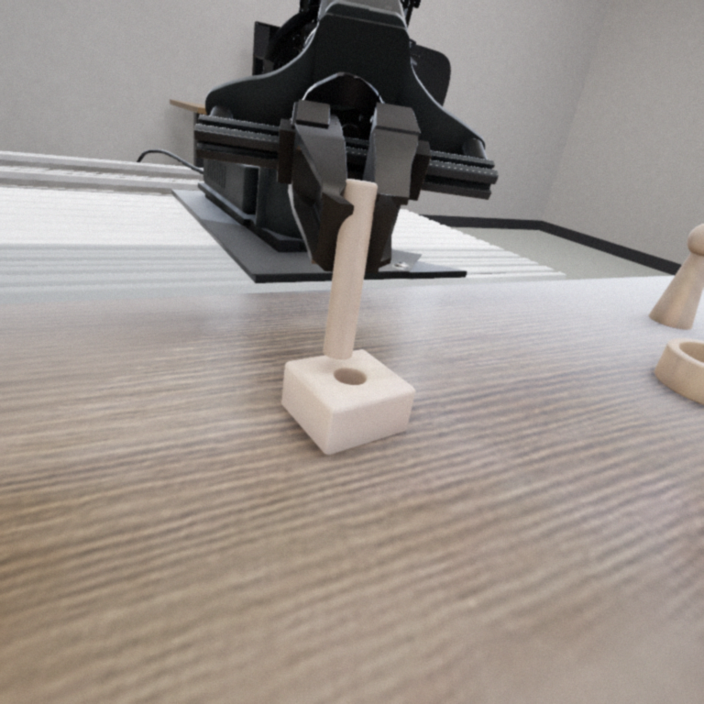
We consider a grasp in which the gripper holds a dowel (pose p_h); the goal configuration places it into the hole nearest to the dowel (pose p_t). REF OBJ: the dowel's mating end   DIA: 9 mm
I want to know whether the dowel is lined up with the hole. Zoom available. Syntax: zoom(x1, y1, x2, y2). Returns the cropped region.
zoom(280, 230, 490, 440)
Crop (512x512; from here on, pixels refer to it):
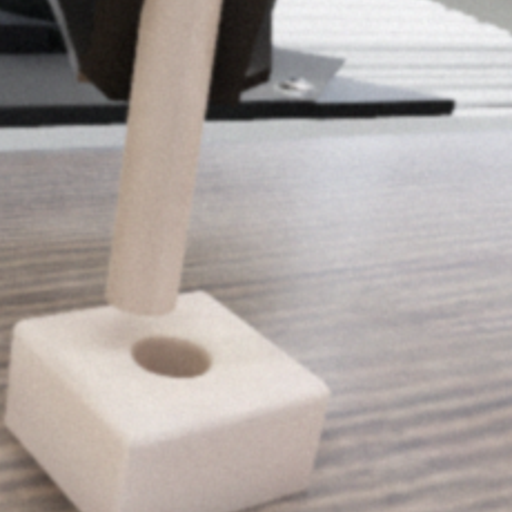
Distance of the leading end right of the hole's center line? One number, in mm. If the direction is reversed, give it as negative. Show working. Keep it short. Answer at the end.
Leading end at (140, 301), hole at (171, 354)
Gap along the axis ≈ 4.6 mm
Pushed straight in, it lands at (136, 334)
Its miss has a component of 38.5 px left
Scale that way ≈ 7.99 px/mm
Offset = 38.5 / 7.99 = 4.8 mm
Answer: -4.8
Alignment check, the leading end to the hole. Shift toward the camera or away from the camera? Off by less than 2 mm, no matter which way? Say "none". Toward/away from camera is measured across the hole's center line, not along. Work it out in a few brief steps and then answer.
Leading end at (140, 301), hole at (171, 354)
Gap along the axis ≈ 4.6 mm
Pushed straight in, it lands at (136, 334)
Its miss has a component of 14.2 px away from the camera
Scale that way ≈ 3.83 px/mm
Offset = 14.2 / 3.83 = 3.7 mm
Answer: toward
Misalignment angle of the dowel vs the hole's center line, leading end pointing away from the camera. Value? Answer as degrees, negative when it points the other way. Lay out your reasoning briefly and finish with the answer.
Leading end at (140, 301)
30 mm back along its center line: (176, 62)
If it were straight, that would be at (175, 66)
The difference has a component of 5.6 px away from the camera
At about 2.3 px/mm, that's 5.6 / 2.3 = 2.4 mm
Its upper end leans asin(2.4 / 30) = 5° that way, so its leading end points toward the camera
Answer: -5
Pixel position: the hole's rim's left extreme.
(131, 348)
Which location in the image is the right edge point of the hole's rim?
(212, 360)
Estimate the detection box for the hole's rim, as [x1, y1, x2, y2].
[131, 334, 211, 375]
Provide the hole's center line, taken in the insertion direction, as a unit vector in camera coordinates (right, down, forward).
[-0.14, 0.89, 0.44]
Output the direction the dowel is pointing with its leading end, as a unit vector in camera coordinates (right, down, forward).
[-0.15, 0.92, 0.36]
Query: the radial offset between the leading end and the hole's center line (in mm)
6.1 mm
